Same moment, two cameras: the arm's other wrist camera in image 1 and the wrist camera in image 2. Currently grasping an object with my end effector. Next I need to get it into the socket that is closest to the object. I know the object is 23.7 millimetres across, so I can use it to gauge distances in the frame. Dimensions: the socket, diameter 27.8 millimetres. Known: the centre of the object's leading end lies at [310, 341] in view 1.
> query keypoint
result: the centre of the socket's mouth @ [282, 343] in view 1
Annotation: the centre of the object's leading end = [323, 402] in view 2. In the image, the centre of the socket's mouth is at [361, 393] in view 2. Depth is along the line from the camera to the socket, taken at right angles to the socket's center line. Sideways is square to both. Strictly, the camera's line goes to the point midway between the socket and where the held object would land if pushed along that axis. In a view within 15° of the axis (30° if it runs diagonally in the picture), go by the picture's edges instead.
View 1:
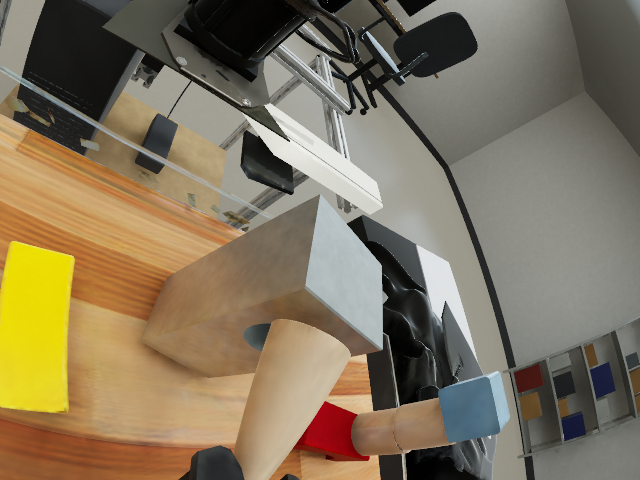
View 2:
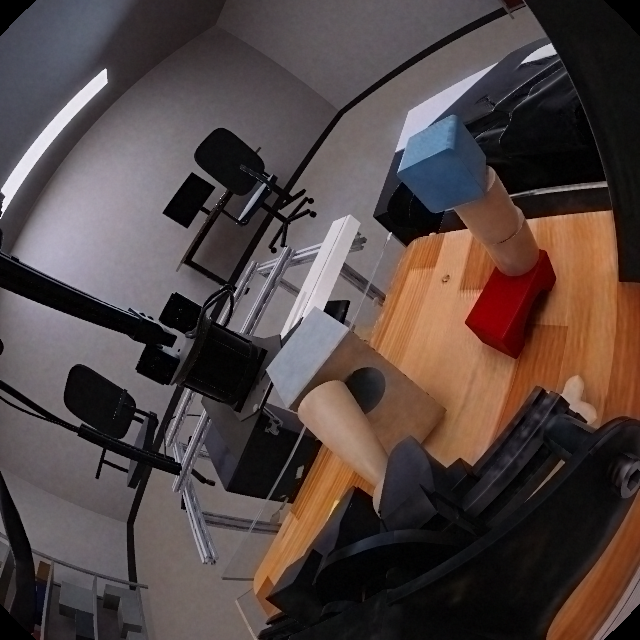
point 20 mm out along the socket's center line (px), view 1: [272, 396]
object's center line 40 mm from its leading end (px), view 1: [248, 474]
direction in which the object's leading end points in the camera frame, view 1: [0.37, -0.73, 0.57]
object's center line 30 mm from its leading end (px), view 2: [366, 456]
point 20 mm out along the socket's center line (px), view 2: [384, 415]
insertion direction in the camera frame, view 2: [-0.39, -0.29, 0.88]
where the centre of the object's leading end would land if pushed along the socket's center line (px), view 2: [315, 392]
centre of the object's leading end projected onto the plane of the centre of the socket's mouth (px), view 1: [313, 315]

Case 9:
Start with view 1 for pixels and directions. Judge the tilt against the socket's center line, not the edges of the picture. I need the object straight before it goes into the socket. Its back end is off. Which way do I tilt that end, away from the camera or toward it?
Toward the camera.

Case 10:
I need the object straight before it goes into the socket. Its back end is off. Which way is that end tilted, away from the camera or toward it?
Away from the camera.

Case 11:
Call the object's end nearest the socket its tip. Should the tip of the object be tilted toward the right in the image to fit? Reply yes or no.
no

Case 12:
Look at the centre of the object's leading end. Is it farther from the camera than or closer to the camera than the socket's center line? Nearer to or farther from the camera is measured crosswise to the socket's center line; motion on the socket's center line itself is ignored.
closer

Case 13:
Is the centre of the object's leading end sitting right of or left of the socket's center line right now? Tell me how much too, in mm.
right, 8.5 mm
